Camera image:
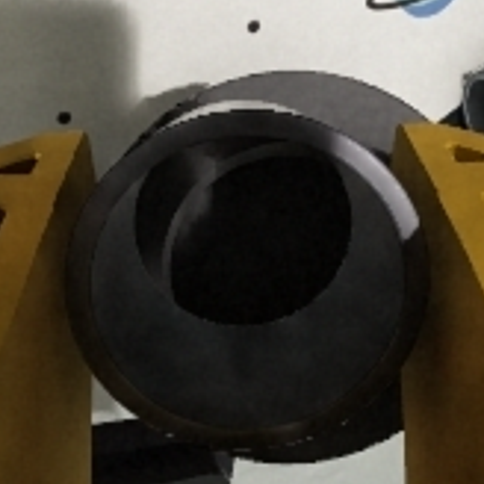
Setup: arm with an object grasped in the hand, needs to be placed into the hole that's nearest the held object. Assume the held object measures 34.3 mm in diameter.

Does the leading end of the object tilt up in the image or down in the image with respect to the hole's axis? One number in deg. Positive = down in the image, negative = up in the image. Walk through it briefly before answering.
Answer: Leading end at [243, 224]
30 mm back along its center line: [248, 276]
If it were straight, that would be at [247, 208]
The difference has a component of 68.5 px down in the image
At about 9.85 px/mm, that's 68.5 / 9.85 = 7.0 mm
Its rear end leans asin(7.0 / 30) = 13° that way, so its leading end points up in the image
Answer: -13

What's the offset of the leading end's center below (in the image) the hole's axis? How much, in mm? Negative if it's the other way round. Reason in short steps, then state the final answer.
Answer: Leading end at [243, 224], hole at [294, 267]
Gap along the axis ≈ 9.1 mm
Pushed straight in, it lands at [242, 227]
Its miss has a component of 40.5 px up in the image
Scale that way ≈ 6.67 px/mm
Offset = 40.5 / 6.67 = 6.1 mm
Answer: -6.1

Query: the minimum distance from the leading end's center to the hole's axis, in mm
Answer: 9.7 mm
